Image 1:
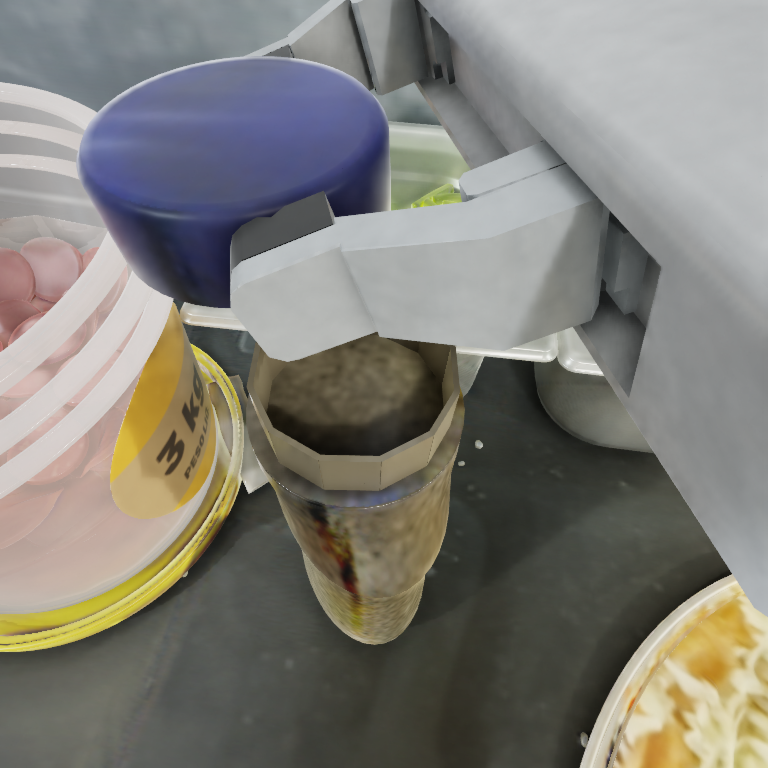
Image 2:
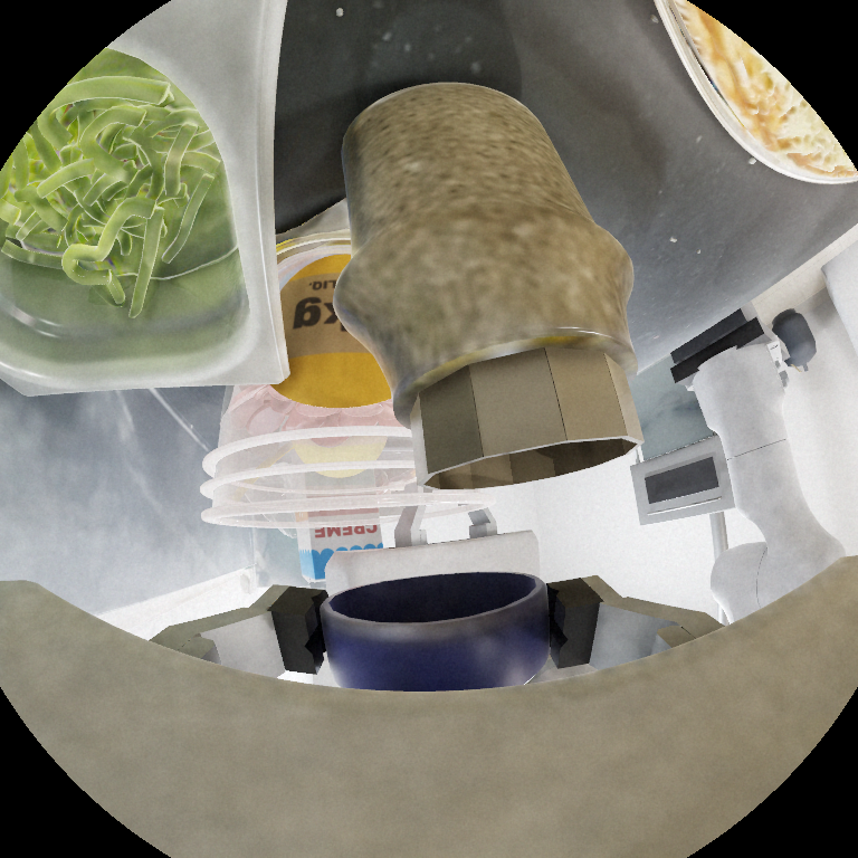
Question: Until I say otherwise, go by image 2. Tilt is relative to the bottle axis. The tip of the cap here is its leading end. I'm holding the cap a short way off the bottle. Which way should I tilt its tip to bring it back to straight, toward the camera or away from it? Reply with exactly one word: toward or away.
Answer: away
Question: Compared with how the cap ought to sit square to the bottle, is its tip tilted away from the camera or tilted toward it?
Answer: Toward it
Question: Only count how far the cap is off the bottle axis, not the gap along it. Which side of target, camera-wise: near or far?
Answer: Far.
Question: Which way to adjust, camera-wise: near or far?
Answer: Near.
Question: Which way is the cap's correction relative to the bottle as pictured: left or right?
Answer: Right
